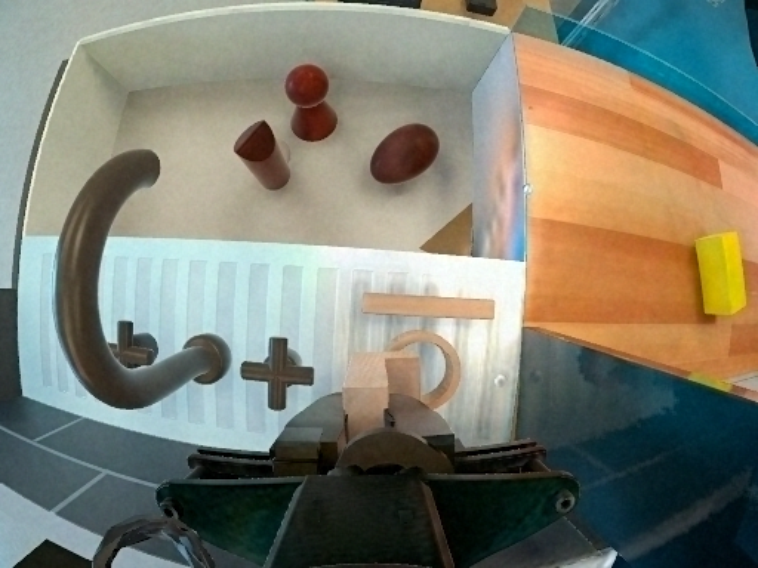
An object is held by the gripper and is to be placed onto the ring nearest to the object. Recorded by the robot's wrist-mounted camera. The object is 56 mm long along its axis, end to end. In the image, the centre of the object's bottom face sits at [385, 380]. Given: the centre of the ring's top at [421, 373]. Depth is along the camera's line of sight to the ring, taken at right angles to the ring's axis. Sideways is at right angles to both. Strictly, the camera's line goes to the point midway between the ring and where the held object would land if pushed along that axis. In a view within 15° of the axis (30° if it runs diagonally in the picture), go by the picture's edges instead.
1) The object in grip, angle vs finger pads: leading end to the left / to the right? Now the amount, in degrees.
0°
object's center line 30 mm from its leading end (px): [387, 401]
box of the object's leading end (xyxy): [352, 350, 416, 409]
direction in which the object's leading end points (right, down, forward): [-0.02, -0.01, 1.00]
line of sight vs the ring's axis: 17°
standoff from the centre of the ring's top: 2 mm
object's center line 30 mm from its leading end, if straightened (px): [392, 398]
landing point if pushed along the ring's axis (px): [384, 379]
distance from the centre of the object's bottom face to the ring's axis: 18 mm
